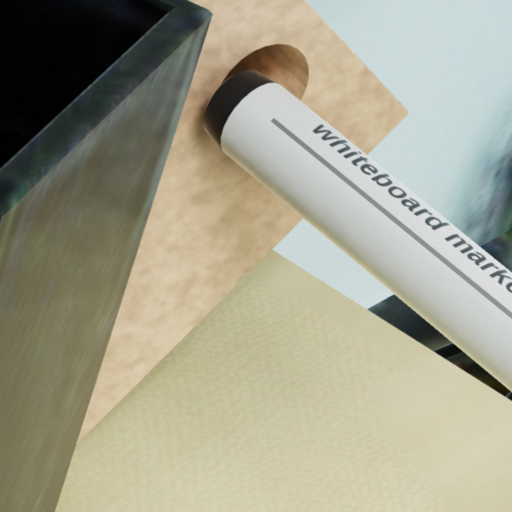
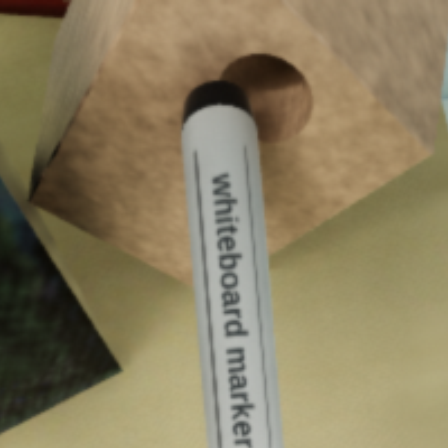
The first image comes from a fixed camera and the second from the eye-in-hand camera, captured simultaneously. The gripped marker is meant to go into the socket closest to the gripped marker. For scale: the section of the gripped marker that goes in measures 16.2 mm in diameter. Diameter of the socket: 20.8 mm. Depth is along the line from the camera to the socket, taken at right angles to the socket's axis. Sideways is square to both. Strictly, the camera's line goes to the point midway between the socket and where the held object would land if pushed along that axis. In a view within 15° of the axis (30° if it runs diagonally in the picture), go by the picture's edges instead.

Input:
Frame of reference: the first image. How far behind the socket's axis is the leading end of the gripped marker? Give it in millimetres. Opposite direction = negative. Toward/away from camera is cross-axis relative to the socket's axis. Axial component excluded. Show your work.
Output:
The first image: leading end at (229, 99), socket at (262, 91)
The second image: leading end at (216, 106), socket at (264, 102)
Let g be the gap along the axis, d the offset away from the first image's camera, and s the offset to the right in the first image
s ≈ -5.4 mm
In the first image it looks -3.2 mm out along the axis: 0.75 g + 0.66 d = -3.2
In the second image it looks -9.9 mm across the axis (right is positive): 0.85 d + 0.53 s = -9.9
Solving: g = 3.0 mm, d = -8.3 mm
=> -8.3

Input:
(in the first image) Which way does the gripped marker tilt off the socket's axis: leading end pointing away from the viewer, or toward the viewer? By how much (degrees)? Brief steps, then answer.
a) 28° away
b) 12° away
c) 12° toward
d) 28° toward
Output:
Leading end at (229, 99)
50 mm back along its center line: (418, 255)
If it were straight, that would be at (378, 252)
The difference has a component of 36.3 px away from the viewer
At about 3.45 px/mm, that's 36.3 / 3.45 = 10.5 mm
Its back end leans asin(10.5 / 50) = 12° that way, so its leading end points toward the viewer
=> c

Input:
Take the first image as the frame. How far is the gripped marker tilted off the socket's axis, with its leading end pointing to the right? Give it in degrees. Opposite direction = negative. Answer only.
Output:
-5

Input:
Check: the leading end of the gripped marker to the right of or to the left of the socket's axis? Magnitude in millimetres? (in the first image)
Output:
left, 5.4 mm

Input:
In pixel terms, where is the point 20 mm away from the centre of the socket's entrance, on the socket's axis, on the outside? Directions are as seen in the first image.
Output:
(319, 149)

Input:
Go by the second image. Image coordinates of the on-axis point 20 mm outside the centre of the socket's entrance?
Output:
(251, 191)

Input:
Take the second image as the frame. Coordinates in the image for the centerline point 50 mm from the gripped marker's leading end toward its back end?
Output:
(236, 340)

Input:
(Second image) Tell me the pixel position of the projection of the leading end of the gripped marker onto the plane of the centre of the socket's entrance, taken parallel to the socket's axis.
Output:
(218, 92)

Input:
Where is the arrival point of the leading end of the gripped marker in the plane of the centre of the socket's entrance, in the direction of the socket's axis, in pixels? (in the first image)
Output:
(220, 90)
